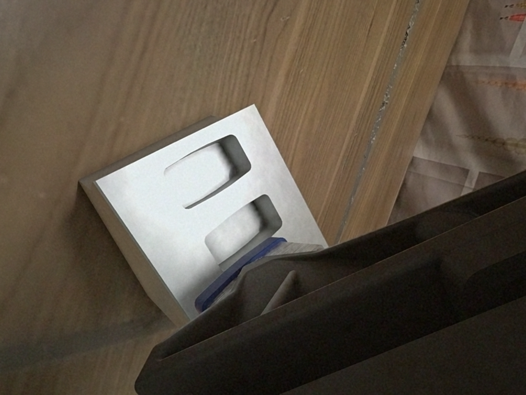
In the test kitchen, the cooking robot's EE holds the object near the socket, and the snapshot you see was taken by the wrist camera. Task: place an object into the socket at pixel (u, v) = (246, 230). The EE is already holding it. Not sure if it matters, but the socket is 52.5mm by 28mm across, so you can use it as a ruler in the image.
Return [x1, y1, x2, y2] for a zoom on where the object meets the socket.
[80, 75, 400, 395]
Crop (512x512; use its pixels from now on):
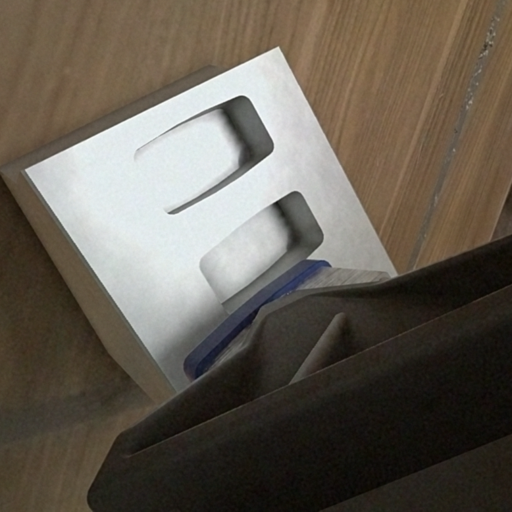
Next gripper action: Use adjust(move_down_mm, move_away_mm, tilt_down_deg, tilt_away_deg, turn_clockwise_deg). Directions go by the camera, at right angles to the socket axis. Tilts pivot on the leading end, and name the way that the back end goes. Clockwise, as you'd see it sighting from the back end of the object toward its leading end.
adjust(-28.5, 11.7, -1, 1, 0)
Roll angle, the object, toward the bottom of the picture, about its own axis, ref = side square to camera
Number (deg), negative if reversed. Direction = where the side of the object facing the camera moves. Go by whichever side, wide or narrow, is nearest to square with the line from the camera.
-33
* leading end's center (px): (266, 335)
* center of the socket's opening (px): (266, 249)
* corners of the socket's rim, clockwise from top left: (192, 258), (296, 184), (328, 241), (232, 322)
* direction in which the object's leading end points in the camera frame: [-0.52, 0.08, 0.85]
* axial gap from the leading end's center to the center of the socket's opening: 29.5 mm
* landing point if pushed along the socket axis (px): (226, 322)
